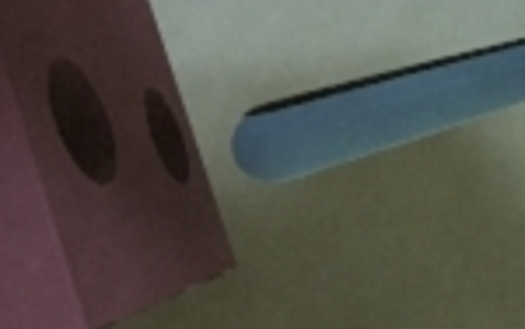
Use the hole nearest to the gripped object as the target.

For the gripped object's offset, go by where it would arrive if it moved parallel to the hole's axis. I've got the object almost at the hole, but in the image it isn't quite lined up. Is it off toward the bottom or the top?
bottom
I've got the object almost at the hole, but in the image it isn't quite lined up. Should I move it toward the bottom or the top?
top
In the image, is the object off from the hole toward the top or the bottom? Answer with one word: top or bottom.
bottom
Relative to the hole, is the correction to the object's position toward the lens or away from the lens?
Toward the lens
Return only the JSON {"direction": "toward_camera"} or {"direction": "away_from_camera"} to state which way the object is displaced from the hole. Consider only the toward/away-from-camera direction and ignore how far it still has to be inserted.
{"direction": "away_from_camera"}
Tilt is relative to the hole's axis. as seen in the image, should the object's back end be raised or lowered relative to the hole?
it should be raised.
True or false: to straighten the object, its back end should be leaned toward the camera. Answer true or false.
true
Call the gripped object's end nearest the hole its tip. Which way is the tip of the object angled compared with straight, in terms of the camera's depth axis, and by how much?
Toward the camera, 6.5°
